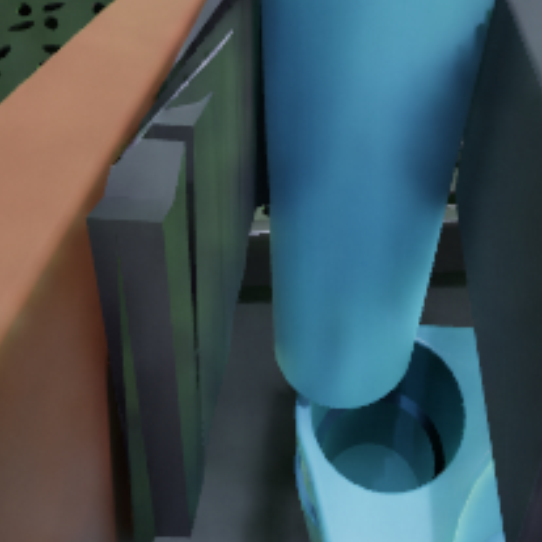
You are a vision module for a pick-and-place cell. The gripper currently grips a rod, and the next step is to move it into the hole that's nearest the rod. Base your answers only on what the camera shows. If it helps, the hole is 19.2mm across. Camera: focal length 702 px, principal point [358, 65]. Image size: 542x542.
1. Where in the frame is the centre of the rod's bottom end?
[342, 345]

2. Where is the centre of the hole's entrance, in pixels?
[387, 406]

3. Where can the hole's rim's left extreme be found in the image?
[311, 393]

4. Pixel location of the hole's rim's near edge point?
[379, 491]

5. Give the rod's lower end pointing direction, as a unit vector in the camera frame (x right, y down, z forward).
[-0.07, 0.79, 0.60]

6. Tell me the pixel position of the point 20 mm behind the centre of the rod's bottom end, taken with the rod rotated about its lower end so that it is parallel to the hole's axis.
[349, 258]

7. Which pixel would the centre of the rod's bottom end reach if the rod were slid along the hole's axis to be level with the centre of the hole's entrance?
[341, 357]

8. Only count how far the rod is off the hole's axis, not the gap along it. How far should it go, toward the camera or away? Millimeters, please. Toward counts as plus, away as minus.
+5.3 mm

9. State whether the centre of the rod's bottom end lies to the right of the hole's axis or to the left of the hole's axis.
left

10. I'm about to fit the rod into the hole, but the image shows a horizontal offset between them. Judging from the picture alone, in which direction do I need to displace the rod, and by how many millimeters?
Right, 6.7 mm.

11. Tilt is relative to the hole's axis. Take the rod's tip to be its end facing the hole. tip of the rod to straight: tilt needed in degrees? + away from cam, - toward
+4.6°
